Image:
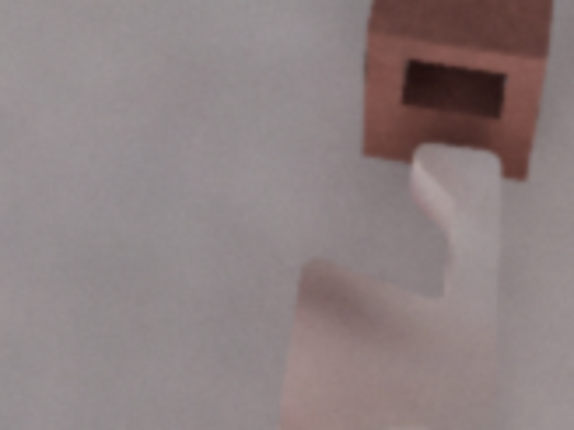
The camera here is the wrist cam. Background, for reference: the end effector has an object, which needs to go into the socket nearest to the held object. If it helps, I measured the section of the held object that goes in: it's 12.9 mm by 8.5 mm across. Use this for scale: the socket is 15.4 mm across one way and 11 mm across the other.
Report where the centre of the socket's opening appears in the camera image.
[452, 89]
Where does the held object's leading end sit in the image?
[454, 164]
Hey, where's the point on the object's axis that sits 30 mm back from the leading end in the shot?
[445, 342]
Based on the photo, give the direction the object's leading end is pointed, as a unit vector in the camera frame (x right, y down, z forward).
[0.10, -0.63, 0.77]
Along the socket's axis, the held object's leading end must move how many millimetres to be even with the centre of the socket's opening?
6.5 mm
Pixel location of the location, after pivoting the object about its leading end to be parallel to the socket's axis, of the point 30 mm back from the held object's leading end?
[427, 346]
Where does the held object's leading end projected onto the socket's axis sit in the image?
[447, 124]
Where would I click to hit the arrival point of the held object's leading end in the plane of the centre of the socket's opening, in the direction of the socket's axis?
[459, 129]
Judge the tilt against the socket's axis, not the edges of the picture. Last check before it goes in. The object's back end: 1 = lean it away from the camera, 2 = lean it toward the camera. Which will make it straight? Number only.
1
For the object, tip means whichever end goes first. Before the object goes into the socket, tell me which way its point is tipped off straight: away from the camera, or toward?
Away
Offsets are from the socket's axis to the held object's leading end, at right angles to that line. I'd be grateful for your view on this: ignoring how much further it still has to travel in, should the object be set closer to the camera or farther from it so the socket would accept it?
closer
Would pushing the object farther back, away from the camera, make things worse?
Yes
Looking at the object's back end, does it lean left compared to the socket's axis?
No
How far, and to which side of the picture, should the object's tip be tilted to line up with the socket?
4° to the right
